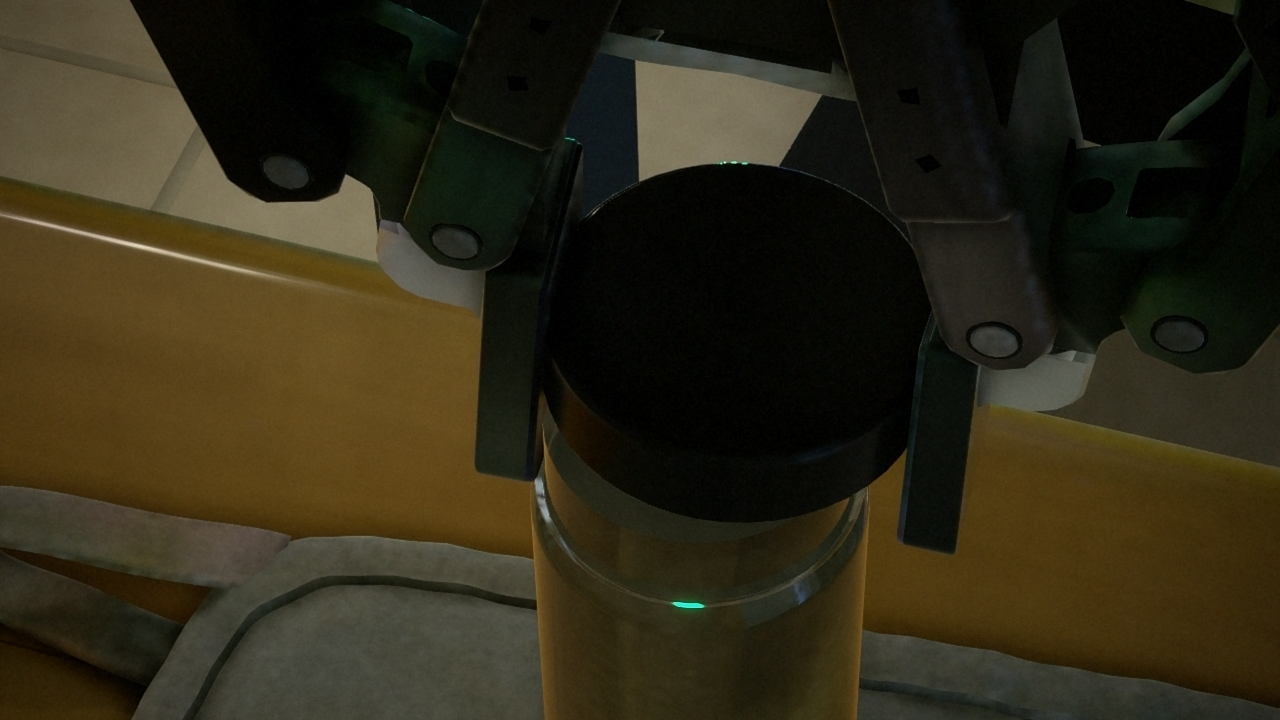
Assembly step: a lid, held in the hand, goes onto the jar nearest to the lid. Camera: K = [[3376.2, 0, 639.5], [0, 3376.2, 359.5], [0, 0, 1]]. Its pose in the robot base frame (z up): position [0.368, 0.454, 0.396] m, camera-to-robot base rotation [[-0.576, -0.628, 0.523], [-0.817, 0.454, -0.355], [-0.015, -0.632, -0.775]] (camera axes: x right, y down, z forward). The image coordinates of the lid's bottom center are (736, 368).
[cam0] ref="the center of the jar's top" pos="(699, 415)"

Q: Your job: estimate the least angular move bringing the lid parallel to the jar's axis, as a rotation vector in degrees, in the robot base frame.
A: [-1, 1, 0]
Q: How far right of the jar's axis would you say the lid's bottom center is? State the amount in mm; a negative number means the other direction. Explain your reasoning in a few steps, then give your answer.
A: Bottom at (736, 368), jar at (699, 415)
Gap along the axis ≈ 7.9 mm
Pushed straight on, it lands at (735, 411)
Its miss has a component of 35.7 px right
Scale that way ≈ 8.84 px/mm
Offset = 35.7 / 8.84 = 4.0 mm
Final answer: +4.0
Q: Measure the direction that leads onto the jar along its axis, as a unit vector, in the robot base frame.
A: [0.00, 0.00, -1.00]
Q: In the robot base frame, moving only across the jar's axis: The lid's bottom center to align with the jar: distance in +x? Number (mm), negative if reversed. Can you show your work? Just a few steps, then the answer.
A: Move right ≈ -4.0 mm, along [-0.59, -0.81, 0.00]
Move away from the camera ≈ -0.5 mm, along [0.81, -0.59, 0.00]
x: -4.0 × -0.59 + -0.5 × 0.81 = 2.0 mm
Final answer: +2.0
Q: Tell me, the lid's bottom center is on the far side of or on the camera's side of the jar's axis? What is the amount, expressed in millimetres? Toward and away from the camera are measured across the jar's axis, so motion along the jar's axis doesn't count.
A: 0.5 mm to the far side
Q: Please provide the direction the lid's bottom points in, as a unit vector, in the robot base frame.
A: [0.02, 0.02, -1.00]
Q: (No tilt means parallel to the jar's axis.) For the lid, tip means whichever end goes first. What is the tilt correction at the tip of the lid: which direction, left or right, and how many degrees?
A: Right, 2°
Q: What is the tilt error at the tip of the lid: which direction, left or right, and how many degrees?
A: Left, 2°
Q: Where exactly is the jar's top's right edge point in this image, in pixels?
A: (858, 416)
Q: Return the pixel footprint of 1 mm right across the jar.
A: 8.8
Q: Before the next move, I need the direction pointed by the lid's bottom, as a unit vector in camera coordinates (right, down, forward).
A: [-0.01, 0.63, 0.78]
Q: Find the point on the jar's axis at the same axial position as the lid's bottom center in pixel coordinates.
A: (699, 371)
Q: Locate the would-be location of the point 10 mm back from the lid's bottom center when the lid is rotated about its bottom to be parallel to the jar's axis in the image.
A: (736, 310)
